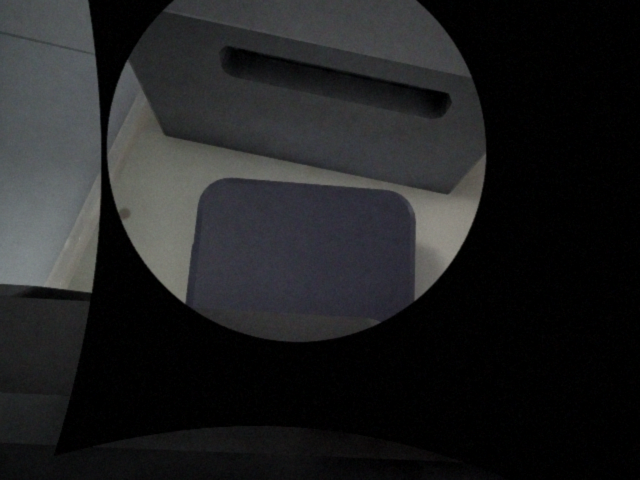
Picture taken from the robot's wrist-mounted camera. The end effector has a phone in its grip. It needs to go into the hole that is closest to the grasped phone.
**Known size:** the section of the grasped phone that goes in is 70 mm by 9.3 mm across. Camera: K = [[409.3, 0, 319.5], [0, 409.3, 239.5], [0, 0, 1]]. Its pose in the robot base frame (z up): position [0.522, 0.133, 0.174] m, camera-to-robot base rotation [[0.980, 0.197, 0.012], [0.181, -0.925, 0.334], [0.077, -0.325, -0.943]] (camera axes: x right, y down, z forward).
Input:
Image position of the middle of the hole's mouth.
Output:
(335, 84)
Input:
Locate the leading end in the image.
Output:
(309, 185)
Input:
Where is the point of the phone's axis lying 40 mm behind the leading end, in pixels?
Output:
(302, 308)
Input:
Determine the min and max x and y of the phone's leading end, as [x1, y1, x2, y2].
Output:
[216, 176, 398, 194]
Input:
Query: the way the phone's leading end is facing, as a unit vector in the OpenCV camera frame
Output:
[0.05, -0.98, 0.17]
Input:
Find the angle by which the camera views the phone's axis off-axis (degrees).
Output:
72.4 degrees
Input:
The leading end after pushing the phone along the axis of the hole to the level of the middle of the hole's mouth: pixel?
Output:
(324, 113)
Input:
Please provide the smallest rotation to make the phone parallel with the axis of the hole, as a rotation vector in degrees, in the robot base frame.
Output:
[-9, 0, -8]
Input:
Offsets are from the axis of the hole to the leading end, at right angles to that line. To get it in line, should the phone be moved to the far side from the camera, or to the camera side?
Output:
To the camera side, 16 mm.
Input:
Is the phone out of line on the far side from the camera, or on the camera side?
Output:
On the far side from the camera, 16 mm.
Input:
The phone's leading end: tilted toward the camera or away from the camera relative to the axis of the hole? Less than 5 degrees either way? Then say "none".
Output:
toward
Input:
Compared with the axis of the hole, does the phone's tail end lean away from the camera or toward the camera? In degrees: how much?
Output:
away, 8.9 degrees
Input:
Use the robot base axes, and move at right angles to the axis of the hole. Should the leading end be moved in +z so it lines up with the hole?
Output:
yes
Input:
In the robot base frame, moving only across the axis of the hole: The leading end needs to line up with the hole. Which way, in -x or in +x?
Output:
+x
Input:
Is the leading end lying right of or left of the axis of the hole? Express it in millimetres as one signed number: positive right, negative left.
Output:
-1
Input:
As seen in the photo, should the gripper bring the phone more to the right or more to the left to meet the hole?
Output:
It should bring it more to the right.
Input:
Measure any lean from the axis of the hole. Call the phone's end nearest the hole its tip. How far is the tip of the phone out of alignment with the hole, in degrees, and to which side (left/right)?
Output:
8.3 degrees, left
